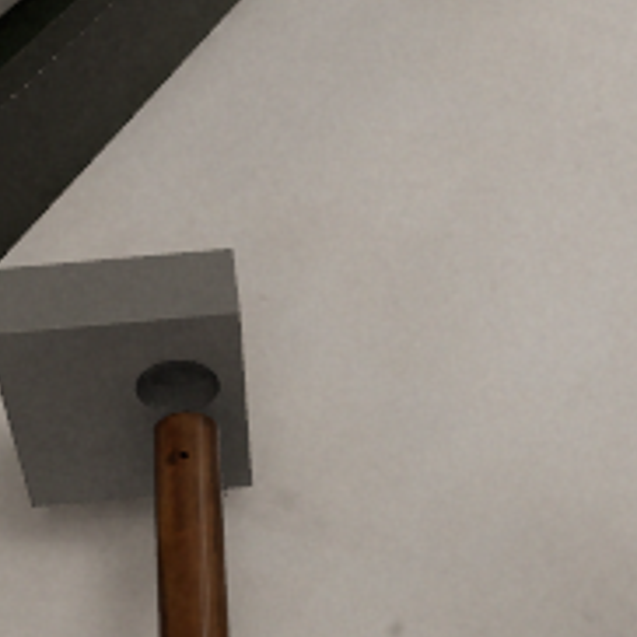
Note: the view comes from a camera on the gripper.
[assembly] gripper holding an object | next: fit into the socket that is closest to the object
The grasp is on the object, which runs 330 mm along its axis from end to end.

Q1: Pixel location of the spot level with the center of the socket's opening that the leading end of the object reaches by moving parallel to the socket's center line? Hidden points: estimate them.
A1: (184, 407)
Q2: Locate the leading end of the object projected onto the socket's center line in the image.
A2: (178, 403)
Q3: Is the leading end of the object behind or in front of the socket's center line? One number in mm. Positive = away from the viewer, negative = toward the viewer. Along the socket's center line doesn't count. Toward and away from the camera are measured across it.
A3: 7
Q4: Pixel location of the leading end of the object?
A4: (185, 423)
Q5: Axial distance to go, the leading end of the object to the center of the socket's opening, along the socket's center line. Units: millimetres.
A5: 6 mm
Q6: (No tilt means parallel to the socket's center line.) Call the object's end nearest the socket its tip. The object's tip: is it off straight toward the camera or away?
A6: Toward, by 7°.
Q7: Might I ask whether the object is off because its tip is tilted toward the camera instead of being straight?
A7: Yes
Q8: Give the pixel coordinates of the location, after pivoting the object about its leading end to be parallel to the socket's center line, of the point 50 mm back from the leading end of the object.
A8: (192, 578)
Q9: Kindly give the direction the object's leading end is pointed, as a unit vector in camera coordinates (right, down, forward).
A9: [-0.07, -0.73, 0.68]
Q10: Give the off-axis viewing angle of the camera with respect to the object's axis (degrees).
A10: 49°
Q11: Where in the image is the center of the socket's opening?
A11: (177, 387)
